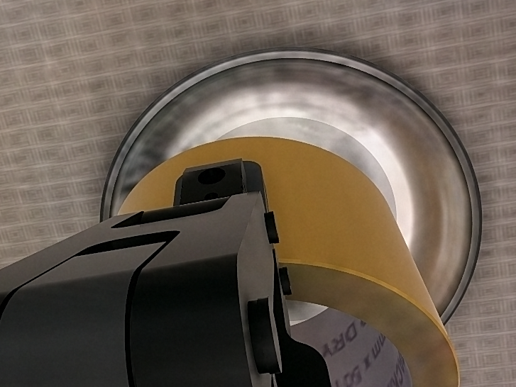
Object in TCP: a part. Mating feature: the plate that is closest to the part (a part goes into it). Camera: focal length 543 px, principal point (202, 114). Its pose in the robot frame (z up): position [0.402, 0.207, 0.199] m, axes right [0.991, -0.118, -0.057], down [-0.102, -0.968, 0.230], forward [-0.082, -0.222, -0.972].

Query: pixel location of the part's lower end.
(252, 256)

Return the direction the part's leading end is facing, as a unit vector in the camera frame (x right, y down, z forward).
[0.03, -0.47, 0.88]

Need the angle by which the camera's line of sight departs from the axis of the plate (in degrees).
26°

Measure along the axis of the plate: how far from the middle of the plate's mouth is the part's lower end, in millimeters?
13.1 mm

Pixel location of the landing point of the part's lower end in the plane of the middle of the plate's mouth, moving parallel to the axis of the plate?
(251, 239)

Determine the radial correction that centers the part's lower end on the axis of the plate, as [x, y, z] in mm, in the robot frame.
[13.0, -0.2, 0.0]

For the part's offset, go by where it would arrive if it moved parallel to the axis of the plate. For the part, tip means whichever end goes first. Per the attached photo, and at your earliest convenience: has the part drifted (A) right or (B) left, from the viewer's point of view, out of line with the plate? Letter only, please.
B

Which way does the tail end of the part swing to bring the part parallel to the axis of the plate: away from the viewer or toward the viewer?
Toward

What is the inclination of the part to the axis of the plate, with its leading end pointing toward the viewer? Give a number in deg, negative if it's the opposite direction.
15

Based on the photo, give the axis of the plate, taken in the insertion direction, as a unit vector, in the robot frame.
[0.00, 0.00, -1.00]

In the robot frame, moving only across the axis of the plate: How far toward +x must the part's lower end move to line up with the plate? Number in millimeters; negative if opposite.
13.0

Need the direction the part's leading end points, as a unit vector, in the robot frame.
[0.00, 0.25, -0.97]

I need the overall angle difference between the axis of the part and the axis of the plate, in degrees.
15°
